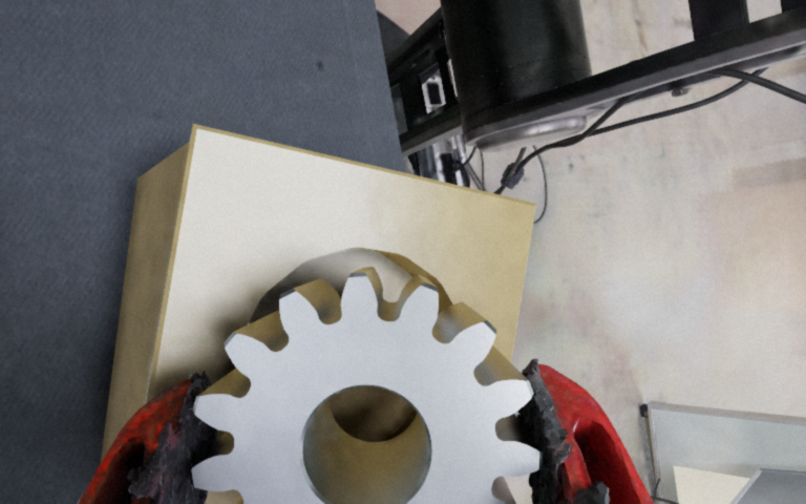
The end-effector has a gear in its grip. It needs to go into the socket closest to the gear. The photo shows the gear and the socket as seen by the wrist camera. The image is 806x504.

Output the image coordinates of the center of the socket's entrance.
(359, 369)

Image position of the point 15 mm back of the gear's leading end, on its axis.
(370, 424)

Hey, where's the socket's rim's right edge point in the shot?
(466, 357)

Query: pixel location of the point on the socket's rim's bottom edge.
(360, 488)

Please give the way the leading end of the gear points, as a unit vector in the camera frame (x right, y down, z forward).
[-0.01, 0.00, 1.00]

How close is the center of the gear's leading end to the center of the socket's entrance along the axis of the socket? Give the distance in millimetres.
9 mm

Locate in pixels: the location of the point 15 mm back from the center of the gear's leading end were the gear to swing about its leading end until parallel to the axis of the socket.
(411, 426)

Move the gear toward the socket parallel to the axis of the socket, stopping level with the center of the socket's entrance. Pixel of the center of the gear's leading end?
(357, 381)

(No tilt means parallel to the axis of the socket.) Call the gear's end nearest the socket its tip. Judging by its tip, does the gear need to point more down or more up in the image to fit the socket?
up

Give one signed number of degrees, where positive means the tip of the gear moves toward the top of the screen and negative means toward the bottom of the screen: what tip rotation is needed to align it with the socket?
3

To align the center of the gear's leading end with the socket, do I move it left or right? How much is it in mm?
0 mm

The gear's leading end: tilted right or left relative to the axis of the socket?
right

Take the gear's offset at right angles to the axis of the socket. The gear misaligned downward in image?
Yes

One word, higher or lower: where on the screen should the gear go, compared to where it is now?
higher
